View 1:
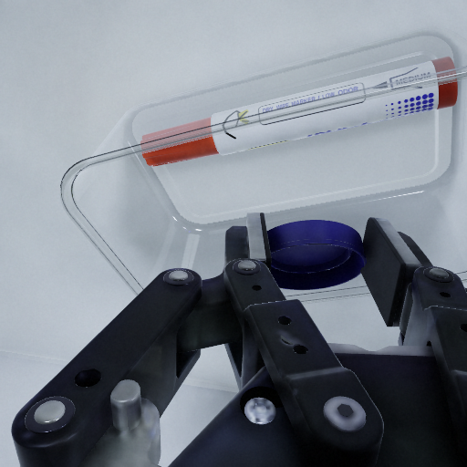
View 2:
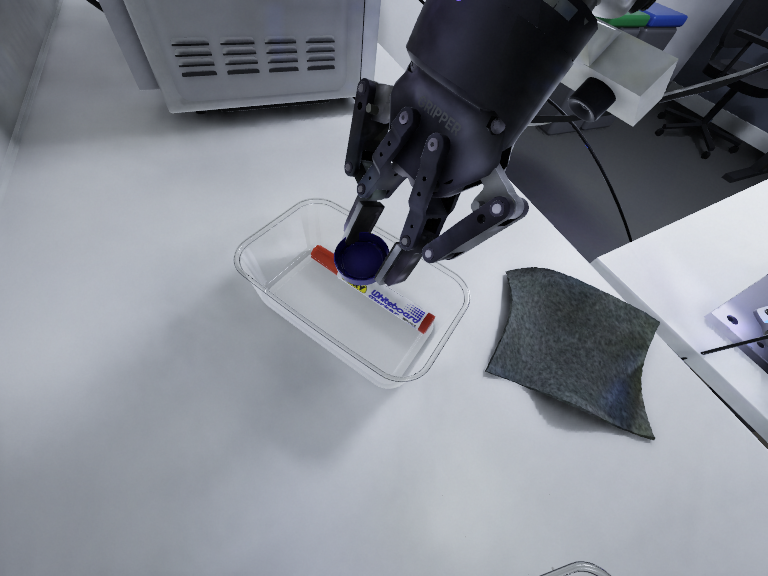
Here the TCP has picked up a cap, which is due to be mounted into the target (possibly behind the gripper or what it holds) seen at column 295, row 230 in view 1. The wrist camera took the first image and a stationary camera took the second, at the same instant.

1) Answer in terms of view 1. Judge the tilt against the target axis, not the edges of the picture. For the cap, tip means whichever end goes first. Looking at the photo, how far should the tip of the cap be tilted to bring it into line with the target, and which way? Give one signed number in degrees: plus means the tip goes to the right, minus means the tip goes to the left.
2°
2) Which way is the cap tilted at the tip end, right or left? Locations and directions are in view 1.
Left
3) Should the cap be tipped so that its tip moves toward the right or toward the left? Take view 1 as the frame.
Its tip should move toward the right.
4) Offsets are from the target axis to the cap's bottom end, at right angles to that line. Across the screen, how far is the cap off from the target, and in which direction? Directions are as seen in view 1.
4.3 mm to the right
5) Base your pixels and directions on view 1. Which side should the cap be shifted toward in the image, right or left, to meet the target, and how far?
Left, 4.3 mm
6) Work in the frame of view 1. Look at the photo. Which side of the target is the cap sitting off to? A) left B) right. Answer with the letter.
B
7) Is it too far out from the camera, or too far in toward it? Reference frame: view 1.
Too far in toward the camera, 5.2 mm.
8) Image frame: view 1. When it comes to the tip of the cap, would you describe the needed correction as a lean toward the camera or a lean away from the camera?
Away
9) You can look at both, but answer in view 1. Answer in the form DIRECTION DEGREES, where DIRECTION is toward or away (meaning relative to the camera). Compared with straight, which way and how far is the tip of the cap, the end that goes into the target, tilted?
toward 13
